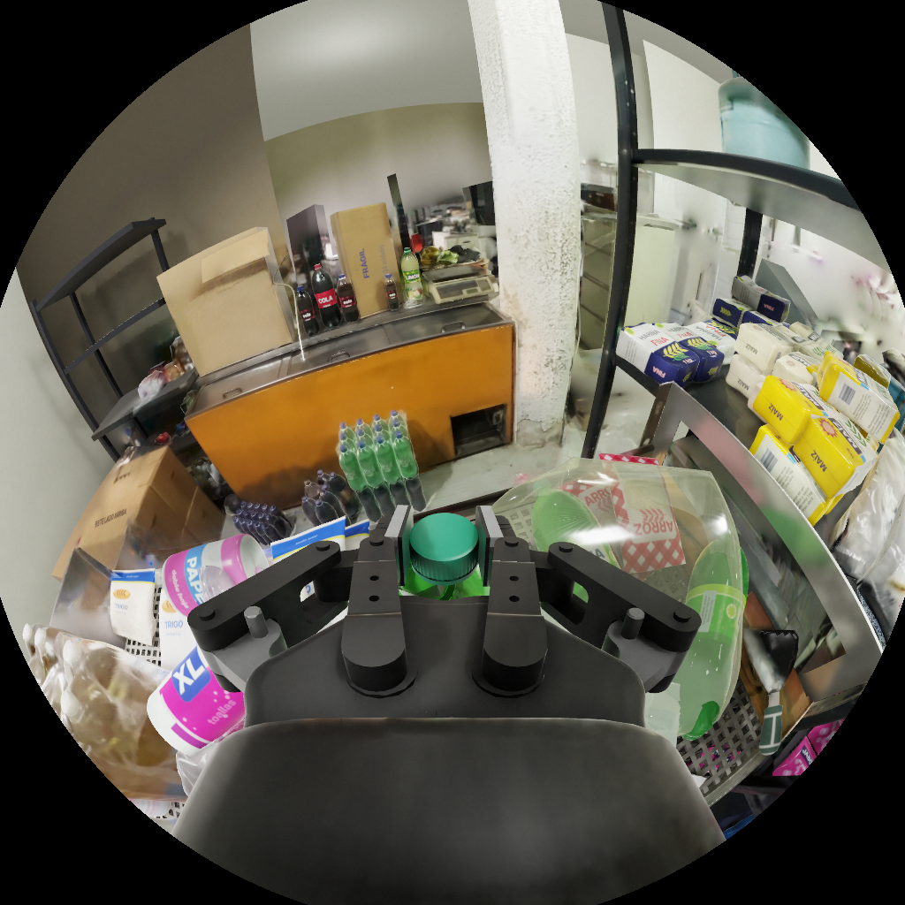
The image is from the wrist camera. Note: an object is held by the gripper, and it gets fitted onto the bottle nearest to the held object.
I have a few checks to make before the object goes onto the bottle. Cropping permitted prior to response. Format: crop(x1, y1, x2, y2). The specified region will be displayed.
crop(340, 460, 530, 650)
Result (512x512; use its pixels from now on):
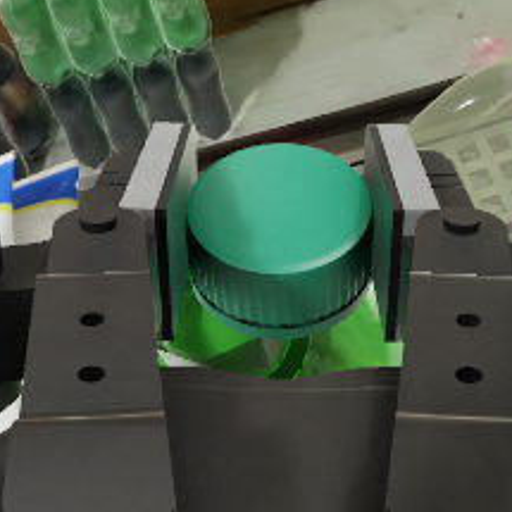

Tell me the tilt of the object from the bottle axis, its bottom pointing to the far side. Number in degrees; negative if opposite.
-10

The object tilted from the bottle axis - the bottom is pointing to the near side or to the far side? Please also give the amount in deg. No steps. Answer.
10° to the near side

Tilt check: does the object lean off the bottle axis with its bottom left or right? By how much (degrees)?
9° left
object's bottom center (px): x=281, y=267
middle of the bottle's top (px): x=210, y=299
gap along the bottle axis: 6 mm
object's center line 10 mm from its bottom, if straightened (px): x=273, y=238
